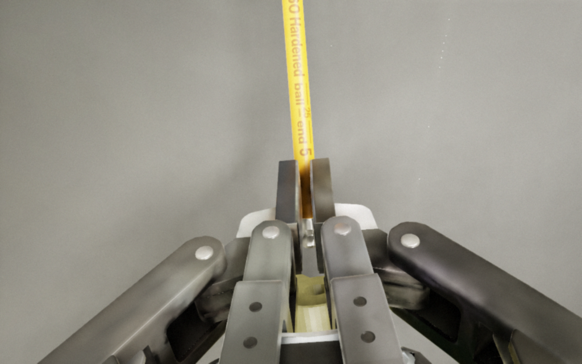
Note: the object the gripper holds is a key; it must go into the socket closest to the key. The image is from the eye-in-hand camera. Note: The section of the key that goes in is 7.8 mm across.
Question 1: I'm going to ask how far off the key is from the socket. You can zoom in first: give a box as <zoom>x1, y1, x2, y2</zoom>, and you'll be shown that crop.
<zoom>210, 170, 390, 350</zoom>
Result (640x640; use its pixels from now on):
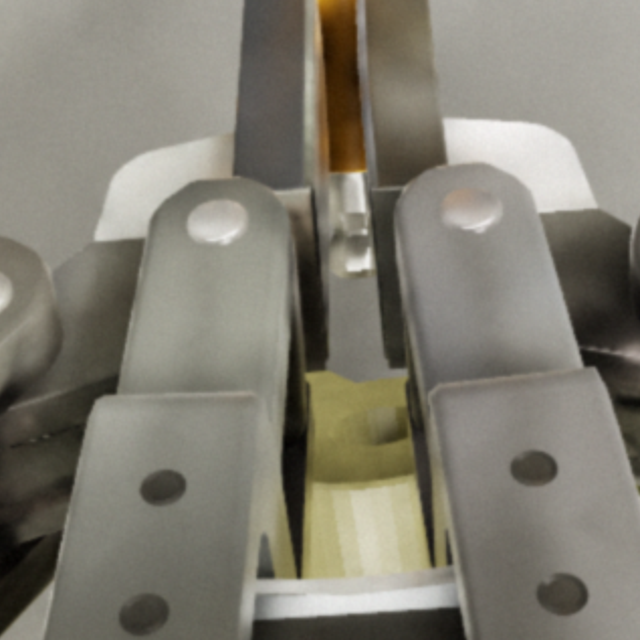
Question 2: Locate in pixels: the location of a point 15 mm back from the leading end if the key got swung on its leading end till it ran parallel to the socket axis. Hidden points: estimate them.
(337, 137)
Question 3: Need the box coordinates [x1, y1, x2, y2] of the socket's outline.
[329, 406, 429, 446]
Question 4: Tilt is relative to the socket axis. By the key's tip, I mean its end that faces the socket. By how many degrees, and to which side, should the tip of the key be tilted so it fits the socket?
4.7° to the right
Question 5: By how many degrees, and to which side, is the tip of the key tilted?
4.7° to the left
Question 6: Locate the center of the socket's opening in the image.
(379, 425)
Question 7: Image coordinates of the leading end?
(359, 275)
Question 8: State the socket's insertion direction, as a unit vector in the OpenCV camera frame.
[0.16, 0.98, 0.12]
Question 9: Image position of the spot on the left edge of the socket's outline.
(329, 433)
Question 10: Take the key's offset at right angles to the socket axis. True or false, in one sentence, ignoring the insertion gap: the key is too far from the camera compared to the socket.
True, it is too far from the camera.
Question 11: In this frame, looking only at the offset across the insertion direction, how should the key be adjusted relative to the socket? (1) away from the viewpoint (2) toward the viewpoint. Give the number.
2
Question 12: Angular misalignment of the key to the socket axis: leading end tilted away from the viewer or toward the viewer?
toward
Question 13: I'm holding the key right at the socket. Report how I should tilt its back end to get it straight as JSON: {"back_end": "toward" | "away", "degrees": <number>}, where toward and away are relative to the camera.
{"back_end": "toward", "degrees": 5.5}
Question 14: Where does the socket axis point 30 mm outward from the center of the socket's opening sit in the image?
(334, 150)
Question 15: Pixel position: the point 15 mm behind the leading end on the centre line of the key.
(348, 134)
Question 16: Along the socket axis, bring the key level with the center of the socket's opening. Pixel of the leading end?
(382, 418)
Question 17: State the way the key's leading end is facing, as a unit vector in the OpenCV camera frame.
[0.08, 1.00, 0.03]
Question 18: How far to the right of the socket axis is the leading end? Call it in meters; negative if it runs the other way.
0.000
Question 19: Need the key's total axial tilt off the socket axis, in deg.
7.2
